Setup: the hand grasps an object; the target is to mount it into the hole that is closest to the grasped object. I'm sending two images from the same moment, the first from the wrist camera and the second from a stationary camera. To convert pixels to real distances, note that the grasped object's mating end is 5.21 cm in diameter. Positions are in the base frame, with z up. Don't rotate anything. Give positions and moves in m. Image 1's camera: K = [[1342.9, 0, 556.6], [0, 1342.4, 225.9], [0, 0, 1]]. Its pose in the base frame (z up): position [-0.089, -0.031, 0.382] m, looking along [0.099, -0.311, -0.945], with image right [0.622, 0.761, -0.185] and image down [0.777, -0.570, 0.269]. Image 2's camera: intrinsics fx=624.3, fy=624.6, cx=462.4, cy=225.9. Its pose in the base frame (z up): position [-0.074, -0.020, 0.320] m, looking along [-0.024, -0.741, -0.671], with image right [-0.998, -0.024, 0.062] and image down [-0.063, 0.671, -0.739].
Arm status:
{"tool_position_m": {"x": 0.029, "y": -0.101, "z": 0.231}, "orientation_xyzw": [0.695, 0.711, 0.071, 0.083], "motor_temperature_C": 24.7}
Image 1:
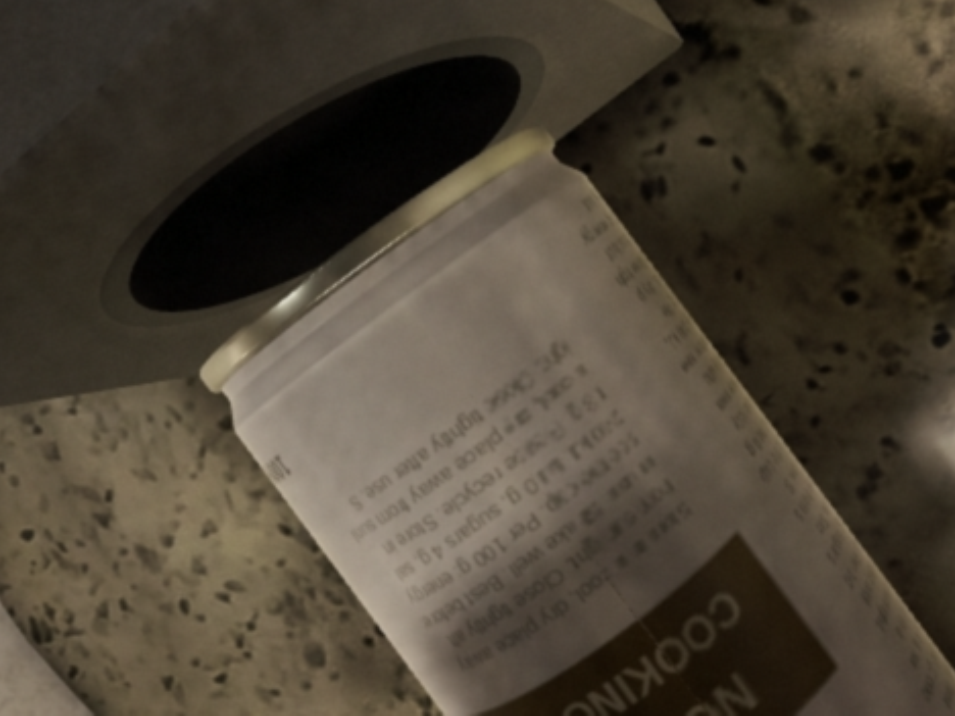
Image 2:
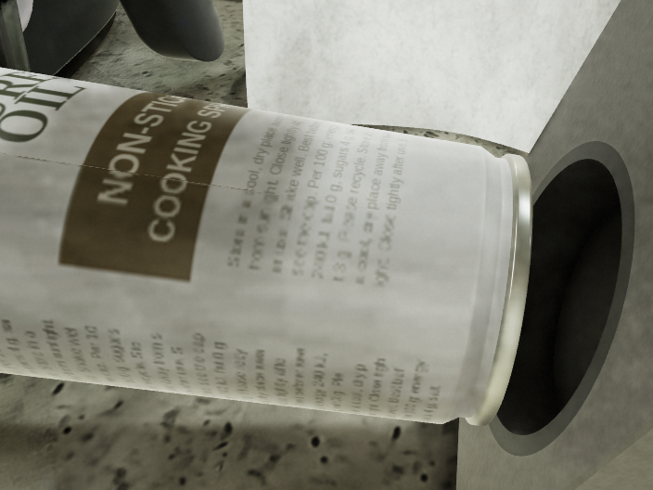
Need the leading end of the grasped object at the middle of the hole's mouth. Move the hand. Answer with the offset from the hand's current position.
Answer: {"x": -0.008, "y": 0.001, "z": 0.001}
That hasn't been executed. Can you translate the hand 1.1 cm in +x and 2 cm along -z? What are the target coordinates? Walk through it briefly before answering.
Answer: Now at {"x": 0.029, "y": -0.101, "z": 0.231}
Move by {"x": 0.011, "y": 0.000, "z": -0.020}
x: 0.029 + 0.011 = 0.040
y: -0.101 + 0.000 = -0.101
z: 0.231 - 0.020 = 0.211
=> {"x": 0.040, "y": -0.101, "z": 0.211}
